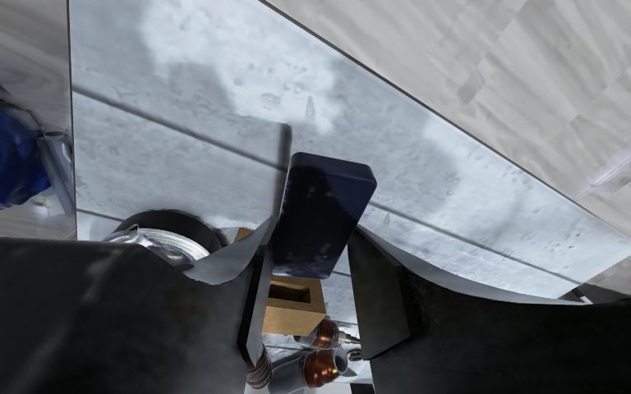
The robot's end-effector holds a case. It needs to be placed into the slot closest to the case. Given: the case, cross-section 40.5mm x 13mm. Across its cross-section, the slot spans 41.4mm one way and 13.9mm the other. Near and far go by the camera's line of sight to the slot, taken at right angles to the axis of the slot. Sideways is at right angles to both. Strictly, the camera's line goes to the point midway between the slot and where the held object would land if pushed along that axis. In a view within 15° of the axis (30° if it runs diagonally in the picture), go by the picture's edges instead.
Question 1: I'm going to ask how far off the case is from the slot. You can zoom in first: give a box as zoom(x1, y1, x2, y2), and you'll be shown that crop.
zoom(200, 130, 450, 380)
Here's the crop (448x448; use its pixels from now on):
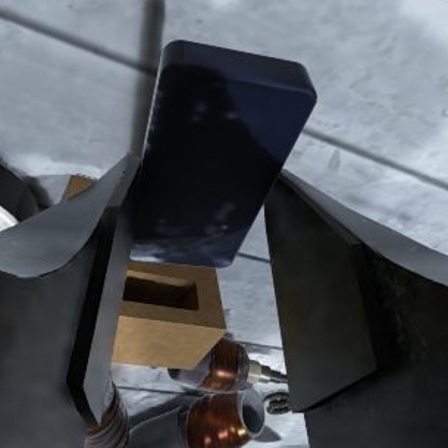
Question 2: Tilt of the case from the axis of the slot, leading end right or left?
right
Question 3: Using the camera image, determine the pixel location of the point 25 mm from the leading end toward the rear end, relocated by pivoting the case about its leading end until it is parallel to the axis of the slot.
(207, 207)
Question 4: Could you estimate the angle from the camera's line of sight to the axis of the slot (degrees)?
40
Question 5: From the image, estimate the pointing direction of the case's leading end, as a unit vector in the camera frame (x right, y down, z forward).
[-0.24, 0.75, 0.62]
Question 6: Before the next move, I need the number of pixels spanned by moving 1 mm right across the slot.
2.5
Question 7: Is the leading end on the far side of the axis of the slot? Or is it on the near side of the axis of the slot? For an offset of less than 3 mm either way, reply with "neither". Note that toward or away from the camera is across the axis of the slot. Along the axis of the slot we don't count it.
neither
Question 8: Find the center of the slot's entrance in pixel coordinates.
(152, 288)
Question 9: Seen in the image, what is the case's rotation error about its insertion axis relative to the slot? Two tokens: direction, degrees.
clockwise 4
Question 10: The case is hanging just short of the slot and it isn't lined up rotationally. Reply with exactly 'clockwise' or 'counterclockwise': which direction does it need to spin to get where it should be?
counterclockwise
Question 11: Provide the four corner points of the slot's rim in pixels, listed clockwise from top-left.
(104, 265), (195, 281), (199, 311), (102, 297)
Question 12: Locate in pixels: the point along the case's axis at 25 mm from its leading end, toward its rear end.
(191, 211)
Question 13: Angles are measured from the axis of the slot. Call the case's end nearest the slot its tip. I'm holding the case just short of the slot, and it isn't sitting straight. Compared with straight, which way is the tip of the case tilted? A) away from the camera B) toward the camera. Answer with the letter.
A
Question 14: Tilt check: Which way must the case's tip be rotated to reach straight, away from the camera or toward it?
The tip must be rotated 13° toward the camera.
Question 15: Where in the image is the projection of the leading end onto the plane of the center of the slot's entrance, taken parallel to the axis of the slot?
(152, 287)
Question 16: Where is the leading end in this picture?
(177, 250)
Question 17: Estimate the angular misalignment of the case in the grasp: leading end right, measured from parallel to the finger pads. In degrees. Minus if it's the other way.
-5
